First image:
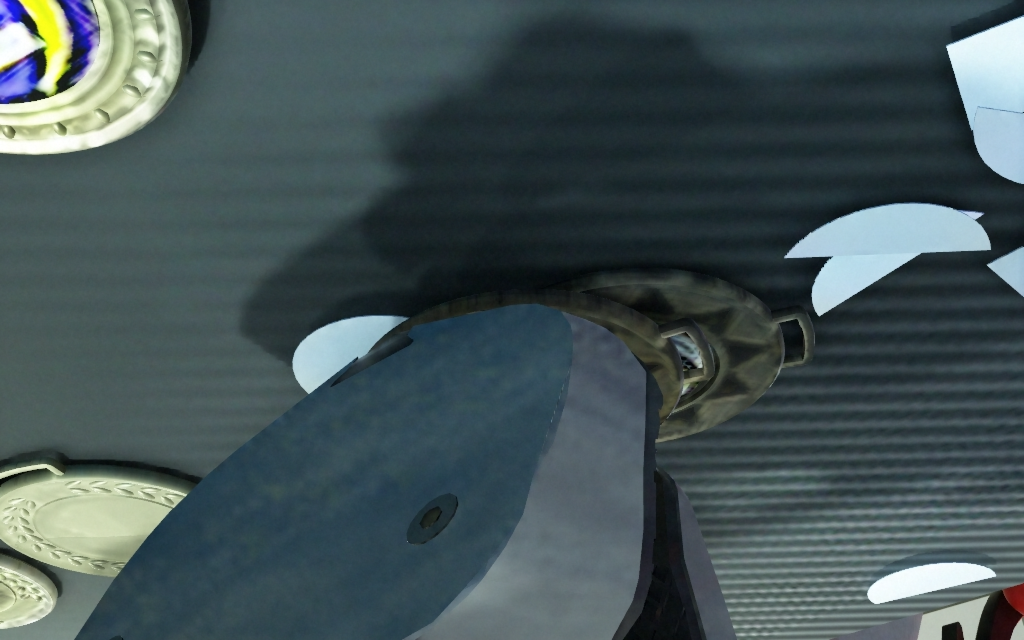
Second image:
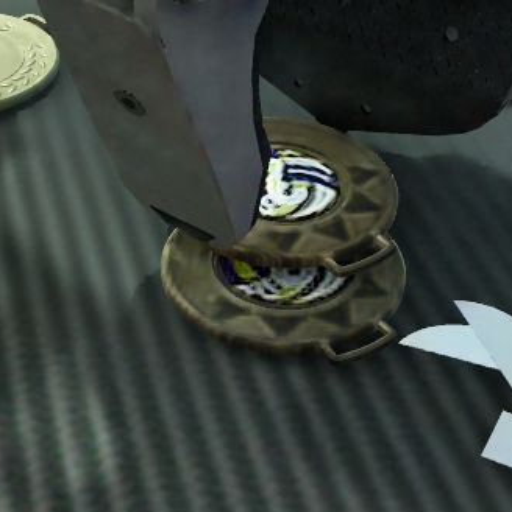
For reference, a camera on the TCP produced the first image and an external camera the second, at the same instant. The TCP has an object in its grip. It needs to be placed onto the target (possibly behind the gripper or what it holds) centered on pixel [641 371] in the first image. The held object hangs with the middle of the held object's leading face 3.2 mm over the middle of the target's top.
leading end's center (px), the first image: (533, 382)
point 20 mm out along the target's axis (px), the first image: (658, 526)
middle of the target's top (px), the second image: (290, 267)
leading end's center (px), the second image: (286, 198)
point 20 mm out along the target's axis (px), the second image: (298, 156)
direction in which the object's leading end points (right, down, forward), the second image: [-0.08, 0.69, 0.72]
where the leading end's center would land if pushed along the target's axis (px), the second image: (285, 214)
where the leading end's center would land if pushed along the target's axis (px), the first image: (532, 359)

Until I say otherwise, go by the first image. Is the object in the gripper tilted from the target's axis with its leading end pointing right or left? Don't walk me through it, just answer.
left

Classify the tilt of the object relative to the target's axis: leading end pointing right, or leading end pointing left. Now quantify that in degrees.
left, 2 deg

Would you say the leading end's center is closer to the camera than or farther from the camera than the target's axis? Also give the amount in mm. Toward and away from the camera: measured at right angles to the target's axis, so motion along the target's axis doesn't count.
closer, 4.5 mm

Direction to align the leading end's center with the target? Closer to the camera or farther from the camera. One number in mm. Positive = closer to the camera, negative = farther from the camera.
-4.5

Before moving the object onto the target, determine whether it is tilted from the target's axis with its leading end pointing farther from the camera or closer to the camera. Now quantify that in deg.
farther, 1 deg

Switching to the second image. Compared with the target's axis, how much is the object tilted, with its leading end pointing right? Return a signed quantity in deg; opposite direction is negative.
-2

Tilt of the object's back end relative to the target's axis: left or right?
right

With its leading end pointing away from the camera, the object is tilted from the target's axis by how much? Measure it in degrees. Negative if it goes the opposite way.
1

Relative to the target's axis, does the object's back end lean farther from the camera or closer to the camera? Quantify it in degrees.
closer, 1 deg

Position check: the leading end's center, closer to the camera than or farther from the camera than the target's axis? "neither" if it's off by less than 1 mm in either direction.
farther

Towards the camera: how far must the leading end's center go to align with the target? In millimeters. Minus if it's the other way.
13.5
